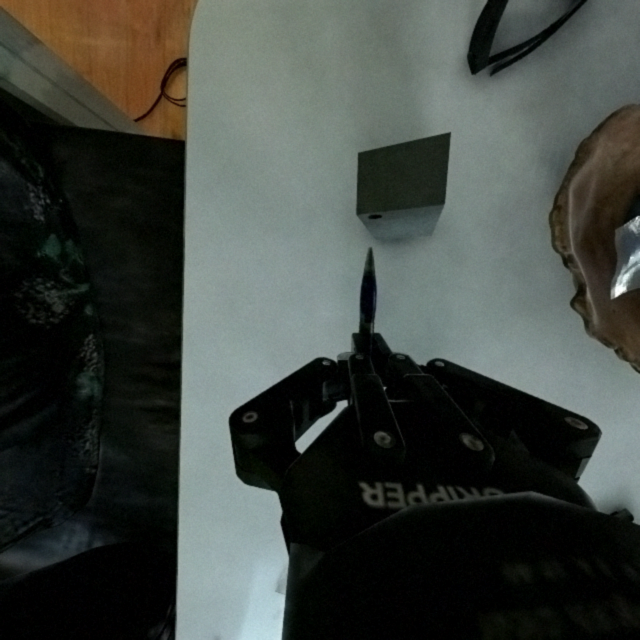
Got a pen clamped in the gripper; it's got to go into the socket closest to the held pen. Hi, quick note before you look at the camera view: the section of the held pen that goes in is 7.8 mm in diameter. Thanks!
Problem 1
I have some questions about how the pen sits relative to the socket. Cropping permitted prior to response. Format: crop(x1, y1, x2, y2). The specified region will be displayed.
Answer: crop(290, 170, 410, 290)
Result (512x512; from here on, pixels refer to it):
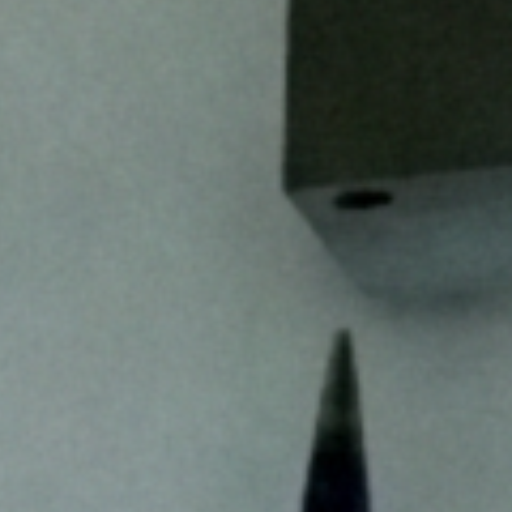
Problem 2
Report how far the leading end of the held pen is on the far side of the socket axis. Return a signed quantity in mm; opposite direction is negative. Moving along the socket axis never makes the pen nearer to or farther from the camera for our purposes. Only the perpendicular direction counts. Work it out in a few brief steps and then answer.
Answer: Leading end at x=342, y=330, socket at x=362, y=200
Gap along the axis ≈ 20.0 mm
Pushed straight in, it lands at x=347, y=197
Its miss has a component of 3.5 px toward the camera
Scale that way ≈ 1.98 px/mm
Offset = 3.5 / 1.98 = 1.8 mm
So: -1.8
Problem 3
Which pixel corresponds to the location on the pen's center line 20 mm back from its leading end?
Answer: x=337, y=458
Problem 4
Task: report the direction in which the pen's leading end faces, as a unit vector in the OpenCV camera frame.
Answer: [0.01, -0.99, -0.16]
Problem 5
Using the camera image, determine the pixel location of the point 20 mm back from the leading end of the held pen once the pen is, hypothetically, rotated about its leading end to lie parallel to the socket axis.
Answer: x=337, y=458
